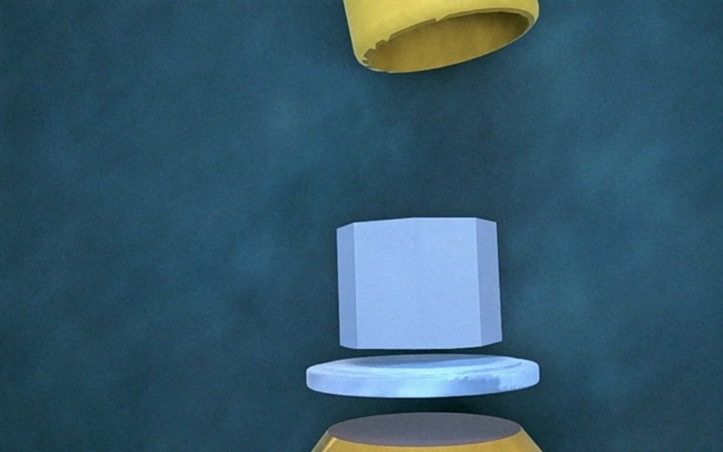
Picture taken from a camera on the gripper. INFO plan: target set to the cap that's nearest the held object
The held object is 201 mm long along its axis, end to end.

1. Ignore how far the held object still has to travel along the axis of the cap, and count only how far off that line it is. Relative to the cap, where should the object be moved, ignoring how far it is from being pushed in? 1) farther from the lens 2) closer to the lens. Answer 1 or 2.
1
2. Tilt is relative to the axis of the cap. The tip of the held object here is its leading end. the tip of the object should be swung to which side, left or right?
left
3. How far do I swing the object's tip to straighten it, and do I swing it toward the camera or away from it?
3°, toward the camera
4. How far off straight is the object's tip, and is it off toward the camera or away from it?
3°, away from the camera
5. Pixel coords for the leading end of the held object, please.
[415, 225]
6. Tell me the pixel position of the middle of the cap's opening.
[448, 43]
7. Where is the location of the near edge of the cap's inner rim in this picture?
[446, 17]
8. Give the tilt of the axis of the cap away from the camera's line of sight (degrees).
74
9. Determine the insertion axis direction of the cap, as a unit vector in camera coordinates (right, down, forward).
[-0.20, -0.98, 0.07]
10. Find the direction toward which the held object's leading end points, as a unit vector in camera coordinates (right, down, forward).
[-0.03, -1.00, 0.09]
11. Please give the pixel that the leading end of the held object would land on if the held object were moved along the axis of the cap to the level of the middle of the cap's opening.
[379, 54]
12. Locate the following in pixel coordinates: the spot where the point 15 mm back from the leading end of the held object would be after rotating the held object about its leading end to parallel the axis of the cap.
[436, 323]
